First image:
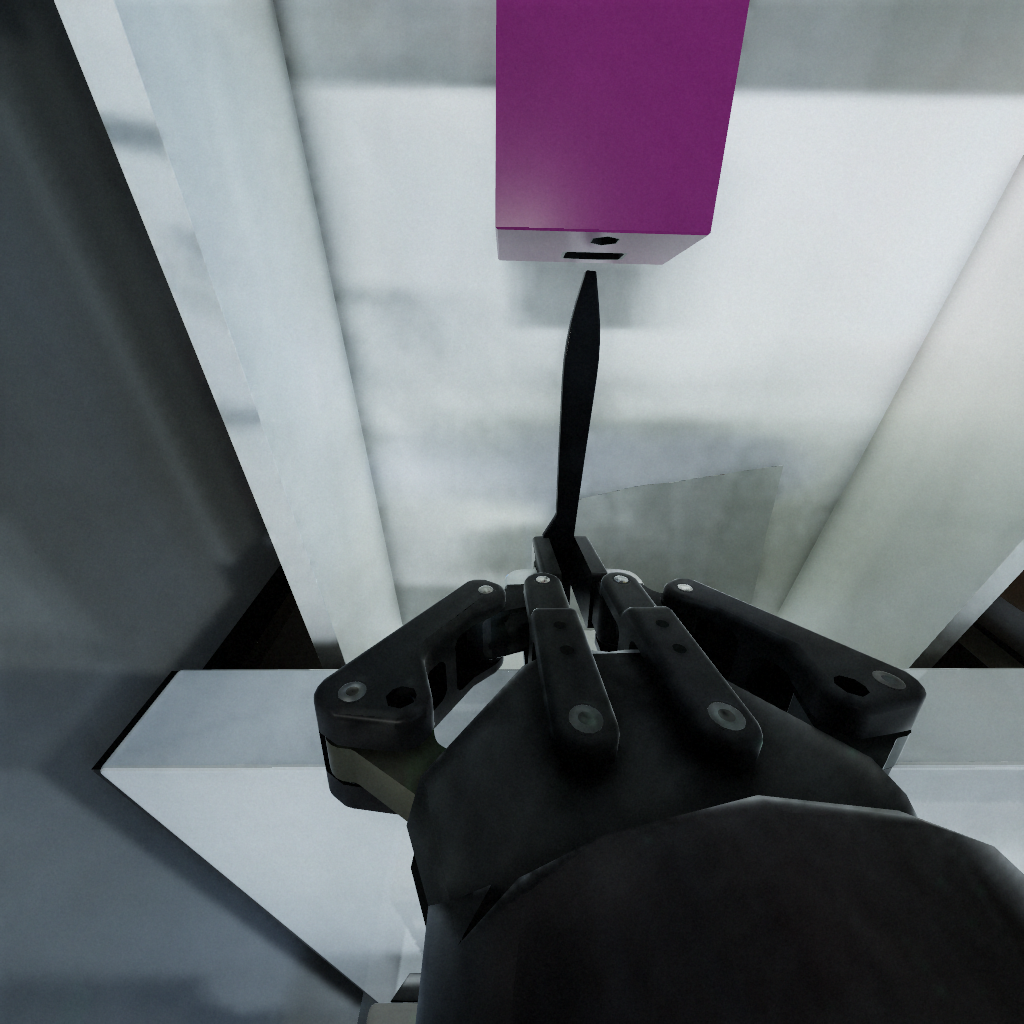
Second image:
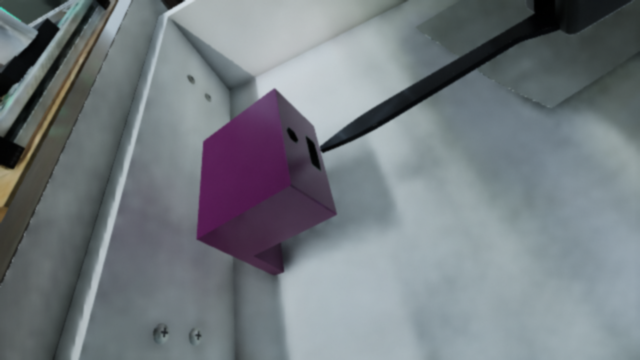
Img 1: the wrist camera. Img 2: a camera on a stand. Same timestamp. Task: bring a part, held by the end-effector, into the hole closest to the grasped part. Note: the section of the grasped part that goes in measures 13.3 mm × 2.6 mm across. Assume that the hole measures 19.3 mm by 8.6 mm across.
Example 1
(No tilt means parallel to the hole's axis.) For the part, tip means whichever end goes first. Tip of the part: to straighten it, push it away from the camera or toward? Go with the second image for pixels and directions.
Toward

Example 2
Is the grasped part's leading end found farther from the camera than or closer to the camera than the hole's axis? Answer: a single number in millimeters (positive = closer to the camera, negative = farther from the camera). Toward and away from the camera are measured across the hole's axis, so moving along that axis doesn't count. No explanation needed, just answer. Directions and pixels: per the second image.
-0.1

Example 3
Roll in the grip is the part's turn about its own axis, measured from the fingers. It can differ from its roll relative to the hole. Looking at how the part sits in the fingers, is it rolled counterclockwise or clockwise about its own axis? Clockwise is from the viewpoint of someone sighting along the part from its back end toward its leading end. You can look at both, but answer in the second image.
clockwise

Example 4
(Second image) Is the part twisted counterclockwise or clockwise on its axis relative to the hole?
clockwise
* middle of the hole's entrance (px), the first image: (592, 256)
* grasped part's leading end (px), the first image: (590, 271)
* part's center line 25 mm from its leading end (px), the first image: (582, 350)
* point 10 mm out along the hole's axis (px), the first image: (590, 289)
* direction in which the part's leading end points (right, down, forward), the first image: [0.04, -0.94, -0.33]
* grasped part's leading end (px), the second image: (321, 149)
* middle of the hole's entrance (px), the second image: (313, 153)
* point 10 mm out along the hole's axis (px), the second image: (330, 143)
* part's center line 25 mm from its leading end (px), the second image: (365, 123)
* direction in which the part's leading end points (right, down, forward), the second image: [-0.81, 0.45, 0.38]
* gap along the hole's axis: 4.3 mm
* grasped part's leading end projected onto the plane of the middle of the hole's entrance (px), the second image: (314, 154)
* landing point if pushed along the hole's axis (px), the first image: (591, 256)
